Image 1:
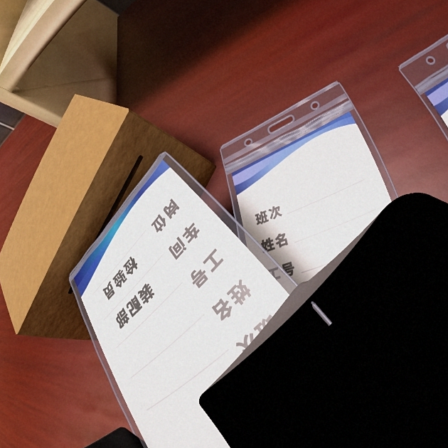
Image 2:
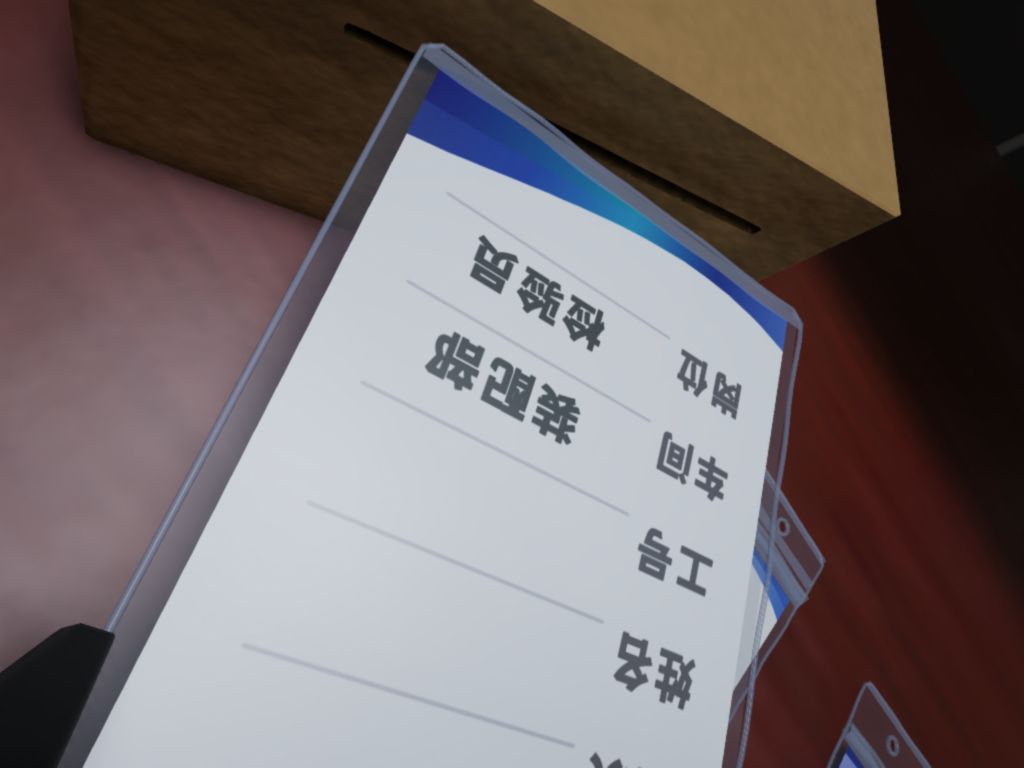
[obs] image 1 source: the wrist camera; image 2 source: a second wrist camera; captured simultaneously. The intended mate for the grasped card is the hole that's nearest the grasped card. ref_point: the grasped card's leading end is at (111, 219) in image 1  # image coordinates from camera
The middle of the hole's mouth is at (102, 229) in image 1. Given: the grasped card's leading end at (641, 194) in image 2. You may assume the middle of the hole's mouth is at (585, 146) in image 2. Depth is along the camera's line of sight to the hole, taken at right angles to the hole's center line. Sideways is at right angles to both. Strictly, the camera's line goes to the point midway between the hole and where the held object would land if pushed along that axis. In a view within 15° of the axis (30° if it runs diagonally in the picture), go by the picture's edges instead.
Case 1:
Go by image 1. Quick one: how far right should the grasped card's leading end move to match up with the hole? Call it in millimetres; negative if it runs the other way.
-5.4
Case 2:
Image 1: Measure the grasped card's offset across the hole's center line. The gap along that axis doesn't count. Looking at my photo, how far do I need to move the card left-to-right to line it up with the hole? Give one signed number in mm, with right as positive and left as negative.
-5.4 mm
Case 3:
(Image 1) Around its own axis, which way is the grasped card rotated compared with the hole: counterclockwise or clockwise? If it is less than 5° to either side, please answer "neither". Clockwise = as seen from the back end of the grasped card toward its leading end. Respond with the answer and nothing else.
neither
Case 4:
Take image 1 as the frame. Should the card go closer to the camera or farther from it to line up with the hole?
Farther
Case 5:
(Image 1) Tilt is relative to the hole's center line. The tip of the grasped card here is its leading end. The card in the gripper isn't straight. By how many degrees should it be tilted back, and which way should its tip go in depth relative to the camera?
5.7°, tip away from the camera
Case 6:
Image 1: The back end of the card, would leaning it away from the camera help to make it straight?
No
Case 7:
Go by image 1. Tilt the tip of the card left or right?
Left
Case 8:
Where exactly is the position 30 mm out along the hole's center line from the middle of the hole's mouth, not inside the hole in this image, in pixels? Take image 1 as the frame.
(138, 266)
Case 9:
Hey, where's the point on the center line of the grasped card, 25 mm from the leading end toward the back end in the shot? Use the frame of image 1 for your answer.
(136, 263)
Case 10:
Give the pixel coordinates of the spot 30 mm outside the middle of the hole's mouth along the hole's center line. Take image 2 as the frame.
(571, 332)
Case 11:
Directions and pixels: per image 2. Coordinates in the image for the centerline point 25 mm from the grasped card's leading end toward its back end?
(599, 342)
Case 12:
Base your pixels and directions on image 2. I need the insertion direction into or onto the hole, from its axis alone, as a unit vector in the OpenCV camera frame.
[0.10, -0.94, 0.33]
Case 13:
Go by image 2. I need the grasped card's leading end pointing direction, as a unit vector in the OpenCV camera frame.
[0.29, -0.87, 0.40]
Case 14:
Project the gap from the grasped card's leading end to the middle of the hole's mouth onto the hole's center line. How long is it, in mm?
7.5 mm
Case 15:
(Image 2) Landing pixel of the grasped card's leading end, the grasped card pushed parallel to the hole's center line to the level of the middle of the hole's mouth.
(643, 151)
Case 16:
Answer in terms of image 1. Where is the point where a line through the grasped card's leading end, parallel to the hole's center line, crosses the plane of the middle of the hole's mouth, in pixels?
(103, 211)
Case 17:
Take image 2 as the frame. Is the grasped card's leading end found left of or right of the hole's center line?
right
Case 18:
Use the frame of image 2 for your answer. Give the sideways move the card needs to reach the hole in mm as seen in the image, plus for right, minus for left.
-8.4 mm
